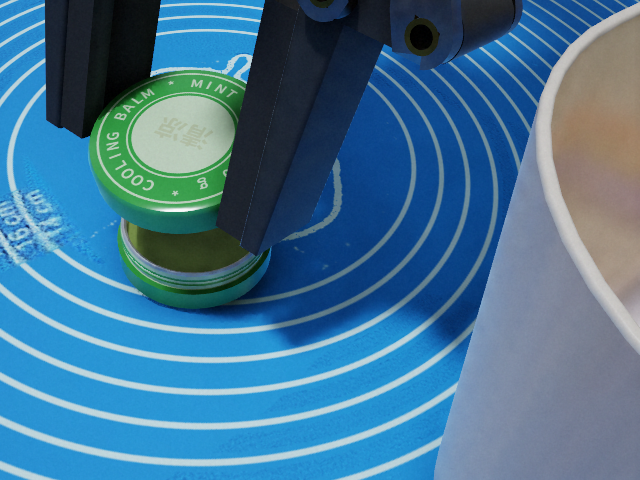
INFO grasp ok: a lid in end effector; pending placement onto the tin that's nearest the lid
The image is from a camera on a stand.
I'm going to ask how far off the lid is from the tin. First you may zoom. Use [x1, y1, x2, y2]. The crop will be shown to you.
[0, 80, 350, 430]
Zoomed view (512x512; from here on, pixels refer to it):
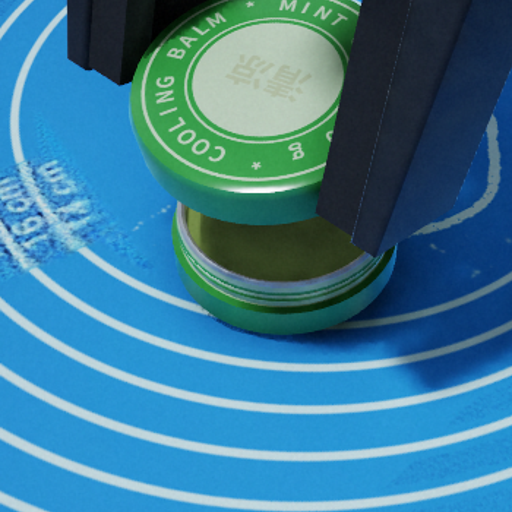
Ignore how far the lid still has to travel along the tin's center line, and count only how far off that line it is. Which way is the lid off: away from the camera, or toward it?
toward
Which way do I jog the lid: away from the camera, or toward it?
away
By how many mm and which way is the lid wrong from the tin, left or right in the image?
1 mm left
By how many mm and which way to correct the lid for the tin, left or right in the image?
1 mm right
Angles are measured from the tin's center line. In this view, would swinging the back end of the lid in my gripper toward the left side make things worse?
Yes
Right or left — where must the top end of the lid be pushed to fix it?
It must be pushed to the right.
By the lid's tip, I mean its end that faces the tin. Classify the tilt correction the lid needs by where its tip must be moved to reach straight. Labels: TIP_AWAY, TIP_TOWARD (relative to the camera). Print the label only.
TIP_TOWARD
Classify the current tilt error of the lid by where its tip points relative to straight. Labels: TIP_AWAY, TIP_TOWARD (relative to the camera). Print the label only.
TIP_AWAY
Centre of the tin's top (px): [285, 203]
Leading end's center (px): [276, 113]
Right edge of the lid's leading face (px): [411, 100]
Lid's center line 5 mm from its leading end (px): [271, 93]
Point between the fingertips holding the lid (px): [257, 134]
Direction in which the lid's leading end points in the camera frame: [0.00, 0.55, 0.83]
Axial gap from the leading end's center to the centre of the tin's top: 28 mm
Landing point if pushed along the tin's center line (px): [280, 222]
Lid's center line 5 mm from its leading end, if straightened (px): [275, 91]
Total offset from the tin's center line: 5 mm
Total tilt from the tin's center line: 10°
